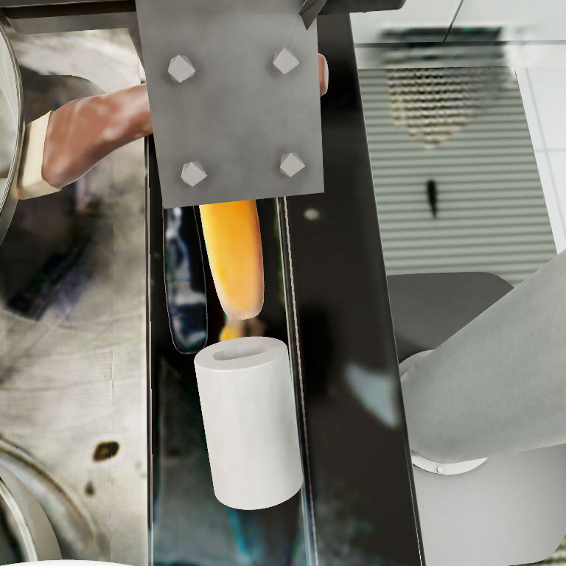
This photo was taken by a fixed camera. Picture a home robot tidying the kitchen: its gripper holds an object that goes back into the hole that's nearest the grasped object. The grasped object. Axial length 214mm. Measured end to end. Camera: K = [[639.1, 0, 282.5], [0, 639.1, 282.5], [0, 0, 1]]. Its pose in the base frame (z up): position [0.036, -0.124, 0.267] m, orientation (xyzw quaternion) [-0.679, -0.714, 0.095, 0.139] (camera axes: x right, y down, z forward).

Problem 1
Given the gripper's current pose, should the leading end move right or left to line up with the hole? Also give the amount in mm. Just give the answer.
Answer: 3 mm left
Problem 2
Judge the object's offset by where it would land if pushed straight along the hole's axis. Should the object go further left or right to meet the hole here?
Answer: left
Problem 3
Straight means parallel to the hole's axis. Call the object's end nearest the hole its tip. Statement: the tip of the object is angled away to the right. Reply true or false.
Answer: true
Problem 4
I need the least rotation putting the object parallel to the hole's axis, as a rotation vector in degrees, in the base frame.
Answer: [-1, 3, -1]
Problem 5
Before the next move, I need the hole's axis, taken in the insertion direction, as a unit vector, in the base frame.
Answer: [0.83, 0.18, -0.53]
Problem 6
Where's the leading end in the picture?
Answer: [245, 317]
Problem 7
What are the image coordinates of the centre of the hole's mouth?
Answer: [240, 352]
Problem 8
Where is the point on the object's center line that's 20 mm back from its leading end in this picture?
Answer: [234, 255]
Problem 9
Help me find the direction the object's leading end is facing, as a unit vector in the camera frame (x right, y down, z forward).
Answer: [0.15, 0.97, 0.19]
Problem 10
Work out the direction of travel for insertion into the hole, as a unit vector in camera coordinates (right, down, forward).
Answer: [0.11, 0.96, 0.24]
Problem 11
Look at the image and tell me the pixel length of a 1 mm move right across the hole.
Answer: 3.2
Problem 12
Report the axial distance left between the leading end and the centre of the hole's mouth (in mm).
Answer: 11
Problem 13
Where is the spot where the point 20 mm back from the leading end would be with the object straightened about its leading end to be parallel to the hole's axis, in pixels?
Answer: [236, 255]
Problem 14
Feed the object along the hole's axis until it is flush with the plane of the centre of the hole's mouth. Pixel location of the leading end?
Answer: [249, 350]
